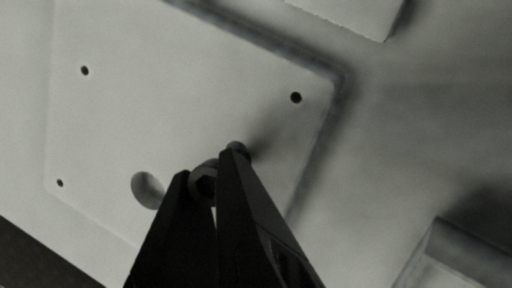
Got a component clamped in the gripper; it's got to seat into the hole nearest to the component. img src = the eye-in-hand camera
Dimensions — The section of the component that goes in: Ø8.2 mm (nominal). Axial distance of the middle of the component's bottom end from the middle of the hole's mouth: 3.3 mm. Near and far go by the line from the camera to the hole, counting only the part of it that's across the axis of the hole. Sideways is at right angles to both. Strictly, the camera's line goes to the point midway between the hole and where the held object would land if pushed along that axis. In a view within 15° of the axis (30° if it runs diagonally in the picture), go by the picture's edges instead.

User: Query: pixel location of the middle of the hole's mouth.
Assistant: (237, 153)
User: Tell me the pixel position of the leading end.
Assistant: (240, 160)
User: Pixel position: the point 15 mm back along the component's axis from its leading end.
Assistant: (223, 173)
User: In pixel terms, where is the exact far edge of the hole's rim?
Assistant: (229, 159)
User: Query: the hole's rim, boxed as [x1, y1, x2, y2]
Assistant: [226, 141, 248, 164]
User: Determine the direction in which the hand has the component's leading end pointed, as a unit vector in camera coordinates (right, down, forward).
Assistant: [0.31, -0.24, 0.92]
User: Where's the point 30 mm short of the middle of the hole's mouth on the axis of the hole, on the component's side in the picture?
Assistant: (189, 192)
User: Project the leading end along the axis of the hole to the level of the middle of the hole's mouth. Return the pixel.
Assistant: (244, 156)
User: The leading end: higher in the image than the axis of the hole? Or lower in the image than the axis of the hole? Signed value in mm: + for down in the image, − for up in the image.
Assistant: 3
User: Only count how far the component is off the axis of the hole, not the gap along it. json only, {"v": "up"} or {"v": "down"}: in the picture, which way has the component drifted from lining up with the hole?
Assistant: {"v": "down"}
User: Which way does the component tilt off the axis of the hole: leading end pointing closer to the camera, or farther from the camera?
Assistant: farther
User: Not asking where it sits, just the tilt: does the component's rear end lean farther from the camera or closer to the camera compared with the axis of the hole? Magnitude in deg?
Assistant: 13 deg closer
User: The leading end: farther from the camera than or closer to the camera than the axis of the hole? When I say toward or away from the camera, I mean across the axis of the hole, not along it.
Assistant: closer
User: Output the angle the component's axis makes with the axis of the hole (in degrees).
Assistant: 13
